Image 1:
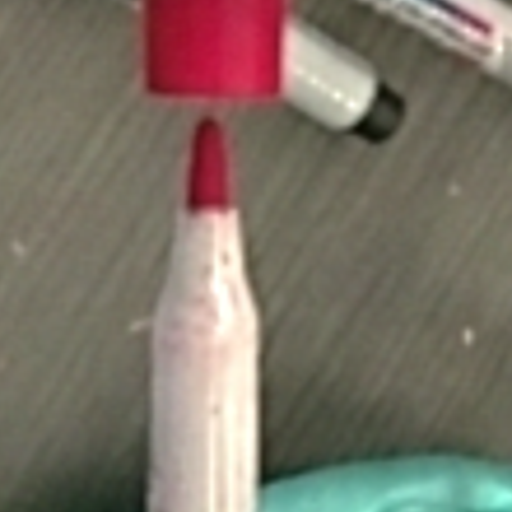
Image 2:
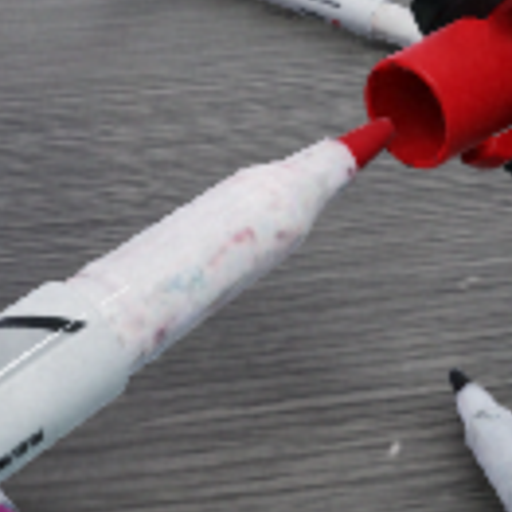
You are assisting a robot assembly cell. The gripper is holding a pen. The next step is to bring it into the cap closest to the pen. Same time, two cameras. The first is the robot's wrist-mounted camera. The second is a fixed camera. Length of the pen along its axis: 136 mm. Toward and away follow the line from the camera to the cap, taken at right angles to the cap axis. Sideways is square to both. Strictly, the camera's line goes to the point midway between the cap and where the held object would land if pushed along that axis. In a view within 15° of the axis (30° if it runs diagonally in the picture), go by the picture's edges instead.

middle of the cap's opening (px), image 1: (213, 94)
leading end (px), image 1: (209, 116)
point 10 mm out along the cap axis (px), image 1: (211, 223)
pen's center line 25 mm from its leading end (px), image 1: (204, 421)
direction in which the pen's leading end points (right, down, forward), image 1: [0.00, -0.91, -0.42]
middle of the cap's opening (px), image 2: (405, 115)
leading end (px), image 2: (391, 124)
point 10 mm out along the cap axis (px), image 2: (326, 157)
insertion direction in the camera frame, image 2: [0.63, -0.34, 0.70]
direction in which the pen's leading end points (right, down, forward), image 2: [0.59, -0.42, 0.69]
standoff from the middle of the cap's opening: 0.17 cm
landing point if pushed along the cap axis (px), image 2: (404, 118)
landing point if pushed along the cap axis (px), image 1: (209, 94)
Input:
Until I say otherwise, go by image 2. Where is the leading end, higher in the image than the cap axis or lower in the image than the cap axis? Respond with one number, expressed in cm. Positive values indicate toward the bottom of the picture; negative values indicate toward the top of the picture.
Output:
0.01
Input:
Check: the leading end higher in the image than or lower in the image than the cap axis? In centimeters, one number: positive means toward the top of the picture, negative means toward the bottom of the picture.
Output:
-0.01
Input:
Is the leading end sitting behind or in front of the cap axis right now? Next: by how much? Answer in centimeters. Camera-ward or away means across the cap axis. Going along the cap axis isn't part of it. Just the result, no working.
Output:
behind, 0.03 cm
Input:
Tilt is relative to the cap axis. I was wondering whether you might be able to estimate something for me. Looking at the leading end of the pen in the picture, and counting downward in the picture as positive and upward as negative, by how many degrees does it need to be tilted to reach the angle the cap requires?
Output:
+5.1°
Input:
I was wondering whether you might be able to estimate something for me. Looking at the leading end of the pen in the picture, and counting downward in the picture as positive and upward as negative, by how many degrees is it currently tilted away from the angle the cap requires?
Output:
-5.1°
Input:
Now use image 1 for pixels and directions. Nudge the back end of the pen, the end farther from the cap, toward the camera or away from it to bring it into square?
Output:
Toward the camera
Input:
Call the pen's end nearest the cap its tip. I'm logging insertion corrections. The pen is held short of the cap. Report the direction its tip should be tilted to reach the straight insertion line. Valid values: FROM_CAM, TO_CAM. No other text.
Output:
FROM_CAM
